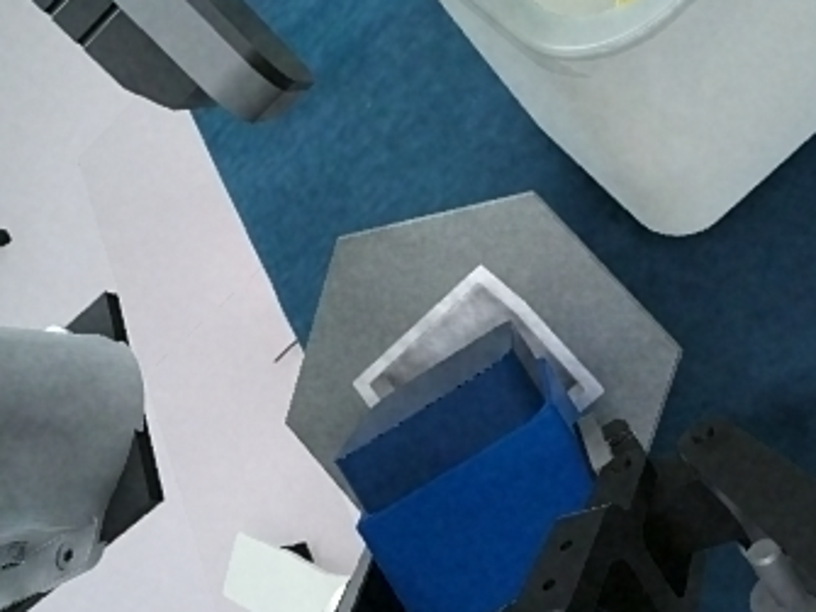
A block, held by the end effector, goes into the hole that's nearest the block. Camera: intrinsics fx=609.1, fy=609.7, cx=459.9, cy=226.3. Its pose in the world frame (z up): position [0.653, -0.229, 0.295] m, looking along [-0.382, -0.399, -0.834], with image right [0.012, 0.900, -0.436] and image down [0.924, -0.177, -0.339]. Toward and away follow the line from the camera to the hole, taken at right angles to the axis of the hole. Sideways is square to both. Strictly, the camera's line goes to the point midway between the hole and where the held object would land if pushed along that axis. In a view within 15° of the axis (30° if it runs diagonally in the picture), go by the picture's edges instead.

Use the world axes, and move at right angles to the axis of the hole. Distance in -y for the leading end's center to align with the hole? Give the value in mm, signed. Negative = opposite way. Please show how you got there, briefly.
Move right ≈ -9.5 mm, along [0.44, 0.80, -0.41]
Move away from the camera ≈ -4.6 mm, along [0.81, -0.55, -0.21]
y: -9.5 × 0.8 + -4.6 × -0.55 = -5.1 mm
Final answer: 5.1
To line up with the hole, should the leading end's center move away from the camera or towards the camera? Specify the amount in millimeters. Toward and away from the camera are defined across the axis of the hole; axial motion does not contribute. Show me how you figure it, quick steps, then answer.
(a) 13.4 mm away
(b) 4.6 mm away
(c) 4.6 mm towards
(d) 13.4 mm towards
Leading end at (483, 424), hole at (472, 388)
Gap along the axis ≈ 16.8 mm
Pushed straight in, it lands at (489, 409)
Its miss has a component of 11.3 px away from the camera
Scale that way ≈ 2.46 px/mm
Offset = 11.3 / 2.46 = 4.6 mm
Final answer: c
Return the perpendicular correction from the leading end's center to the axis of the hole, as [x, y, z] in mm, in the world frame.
[-7.8, -5.1, 4.9]
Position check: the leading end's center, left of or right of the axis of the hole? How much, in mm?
Right, 9.5 mm
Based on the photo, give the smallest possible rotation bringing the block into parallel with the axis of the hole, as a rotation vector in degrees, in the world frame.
[5, 0, -2]
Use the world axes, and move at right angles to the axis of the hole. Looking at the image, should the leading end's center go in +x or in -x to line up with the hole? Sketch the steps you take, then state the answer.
Move right ≈ -9.5 mm, along [0.44, 0.80, -0.41]
Move away from the camera ≈ -4.6 mm, along [0.81, -0.55, -0.21]
x: -9.5 × 0.44 + -4.6 × 0.81 = -7.9 mm
Final answer: -x
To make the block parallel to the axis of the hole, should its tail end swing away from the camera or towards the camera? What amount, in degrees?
Away, 3 deg
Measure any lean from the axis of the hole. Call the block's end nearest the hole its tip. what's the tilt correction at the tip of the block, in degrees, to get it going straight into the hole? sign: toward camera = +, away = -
+3°
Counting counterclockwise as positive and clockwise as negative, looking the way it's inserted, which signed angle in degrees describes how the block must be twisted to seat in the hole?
10°
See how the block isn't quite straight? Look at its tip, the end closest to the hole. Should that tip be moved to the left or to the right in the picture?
Right
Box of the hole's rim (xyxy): [364, 277, 586, 498]
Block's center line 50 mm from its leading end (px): (476, 482)
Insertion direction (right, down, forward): [0.17, -0.03, 0.99]
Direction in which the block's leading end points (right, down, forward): [0.08, -0.01, 1.00]
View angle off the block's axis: 19 deg
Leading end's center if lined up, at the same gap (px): (465, 401)
